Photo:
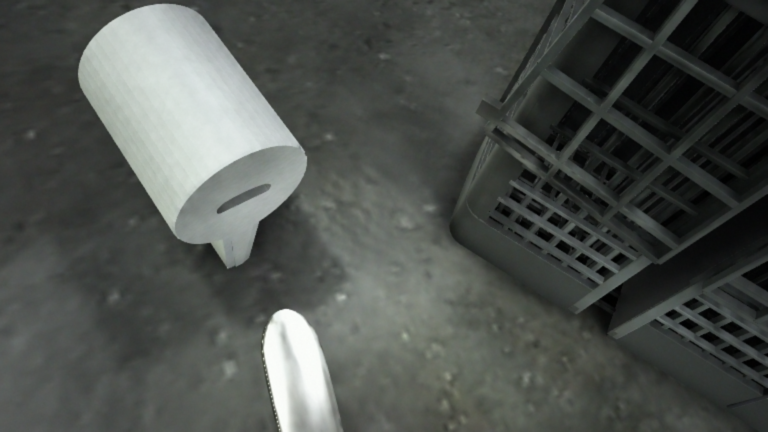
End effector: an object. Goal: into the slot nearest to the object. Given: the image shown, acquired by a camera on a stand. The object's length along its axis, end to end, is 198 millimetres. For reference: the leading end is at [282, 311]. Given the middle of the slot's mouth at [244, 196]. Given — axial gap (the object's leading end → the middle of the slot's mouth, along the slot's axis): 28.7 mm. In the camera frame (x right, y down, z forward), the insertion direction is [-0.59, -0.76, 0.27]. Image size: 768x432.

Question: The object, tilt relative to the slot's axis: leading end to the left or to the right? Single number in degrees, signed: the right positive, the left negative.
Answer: +19

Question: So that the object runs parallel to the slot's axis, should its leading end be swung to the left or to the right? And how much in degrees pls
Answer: 19° left

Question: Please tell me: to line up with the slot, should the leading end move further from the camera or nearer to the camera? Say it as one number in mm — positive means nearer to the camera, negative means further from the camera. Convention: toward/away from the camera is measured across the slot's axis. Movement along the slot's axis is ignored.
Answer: -4.9

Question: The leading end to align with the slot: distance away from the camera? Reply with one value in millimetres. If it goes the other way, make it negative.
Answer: +4.9

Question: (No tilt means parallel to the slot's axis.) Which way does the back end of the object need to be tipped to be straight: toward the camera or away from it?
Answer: The back end needs to be tipped away from the camera.

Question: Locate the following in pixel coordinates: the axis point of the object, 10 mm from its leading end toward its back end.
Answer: [293, 357]

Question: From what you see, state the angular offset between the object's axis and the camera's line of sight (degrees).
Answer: 71

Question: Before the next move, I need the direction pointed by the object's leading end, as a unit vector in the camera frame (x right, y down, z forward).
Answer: [-0.29, -0.86, 0.42]

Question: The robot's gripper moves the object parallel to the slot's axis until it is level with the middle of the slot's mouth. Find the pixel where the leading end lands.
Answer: [211, 206]

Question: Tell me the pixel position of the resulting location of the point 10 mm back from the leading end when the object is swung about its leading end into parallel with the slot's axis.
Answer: [308, 350]

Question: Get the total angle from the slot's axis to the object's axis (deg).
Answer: 20
